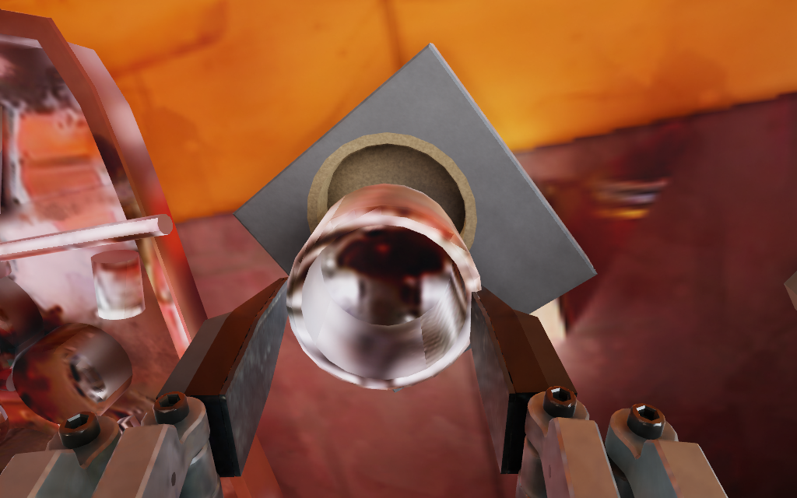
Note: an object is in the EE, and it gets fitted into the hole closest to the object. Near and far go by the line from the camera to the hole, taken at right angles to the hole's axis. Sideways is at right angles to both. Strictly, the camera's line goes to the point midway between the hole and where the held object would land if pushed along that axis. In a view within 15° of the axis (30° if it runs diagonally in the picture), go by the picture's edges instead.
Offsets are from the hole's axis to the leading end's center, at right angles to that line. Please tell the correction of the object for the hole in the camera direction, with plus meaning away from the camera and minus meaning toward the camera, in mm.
-11 mm
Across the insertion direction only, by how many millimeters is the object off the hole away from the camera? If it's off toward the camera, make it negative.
+11 mm
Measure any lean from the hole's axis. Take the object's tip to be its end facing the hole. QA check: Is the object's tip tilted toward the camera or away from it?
The tip is tilted 9° away from the camera.
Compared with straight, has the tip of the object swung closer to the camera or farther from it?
farther
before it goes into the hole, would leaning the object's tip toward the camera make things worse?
no
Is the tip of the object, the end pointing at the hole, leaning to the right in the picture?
No
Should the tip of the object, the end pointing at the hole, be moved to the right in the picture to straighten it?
Yes
